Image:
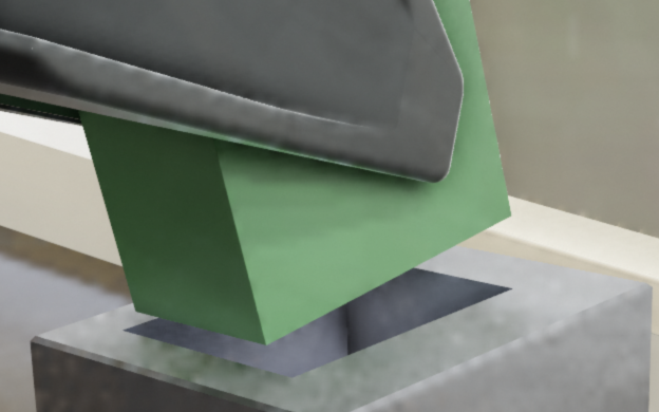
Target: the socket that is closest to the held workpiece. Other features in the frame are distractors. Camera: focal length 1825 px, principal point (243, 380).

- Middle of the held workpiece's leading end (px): (323, 264)
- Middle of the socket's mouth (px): (321, 309)
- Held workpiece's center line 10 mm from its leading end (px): (304, 185)
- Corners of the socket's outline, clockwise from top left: (121, 330), (344, 253), (513, 288), (292, 377)
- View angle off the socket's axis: 72 degrees
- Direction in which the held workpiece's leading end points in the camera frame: [0.24, 0.90, 0.38]
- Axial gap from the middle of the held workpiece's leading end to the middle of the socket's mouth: 6 mm
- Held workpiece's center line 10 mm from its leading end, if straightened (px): (320, 182)
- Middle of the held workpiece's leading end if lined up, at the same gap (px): (319, 264)
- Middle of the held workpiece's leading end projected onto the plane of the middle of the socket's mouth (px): (324, 309)
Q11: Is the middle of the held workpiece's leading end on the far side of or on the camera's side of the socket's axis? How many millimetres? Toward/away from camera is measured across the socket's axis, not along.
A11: 0 mm
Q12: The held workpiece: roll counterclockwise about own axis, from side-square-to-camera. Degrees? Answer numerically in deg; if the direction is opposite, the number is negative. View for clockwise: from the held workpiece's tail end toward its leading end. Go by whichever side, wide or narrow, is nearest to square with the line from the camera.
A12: +36
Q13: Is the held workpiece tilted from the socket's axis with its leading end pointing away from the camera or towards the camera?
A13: Away
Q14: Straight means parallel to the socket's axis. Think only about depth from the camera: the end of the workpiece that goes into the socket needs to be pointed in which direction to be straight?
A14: Toward the camera
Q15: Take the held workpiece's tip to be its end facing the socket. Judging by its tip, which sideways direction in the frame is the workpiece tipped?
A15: Right
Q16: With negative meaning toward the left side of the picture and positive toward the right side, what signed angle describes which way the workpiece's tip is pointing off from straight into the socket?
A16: +11°
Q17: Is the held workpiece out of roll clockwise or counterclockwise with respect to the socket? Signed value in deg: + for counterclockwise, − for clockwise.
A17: -8
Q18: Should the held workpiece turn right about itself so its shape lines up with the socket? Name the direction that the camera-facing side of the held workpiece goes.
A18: Yes
